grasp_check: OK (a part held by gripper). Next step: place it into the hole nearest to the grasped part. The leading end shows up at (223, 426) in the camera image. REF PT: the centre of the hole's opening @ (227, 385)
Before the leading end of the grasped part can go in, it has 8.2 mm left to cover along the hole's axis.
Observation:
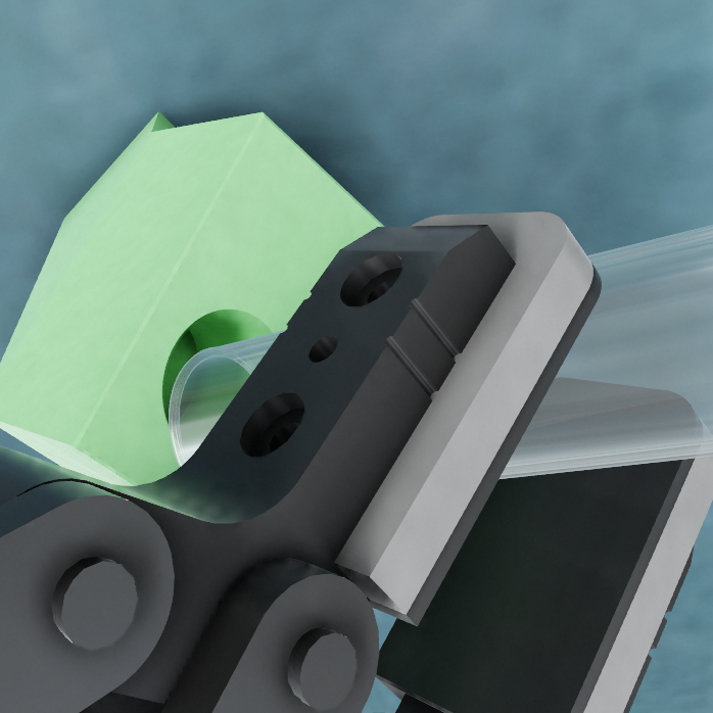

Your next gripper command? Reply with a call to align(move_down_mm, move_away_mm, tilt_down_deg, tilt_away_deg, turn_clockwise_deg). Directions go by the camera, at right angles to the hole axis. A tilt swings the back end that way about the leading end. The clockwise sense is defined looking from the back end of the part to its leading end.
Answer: align(-5.3, 5.2, 16, -9, 0)
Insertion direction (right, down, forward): [-0.58, 0.05, 0.82]
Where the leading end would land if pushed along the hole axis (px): (188, 418)
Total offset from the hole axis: 0.74 cm
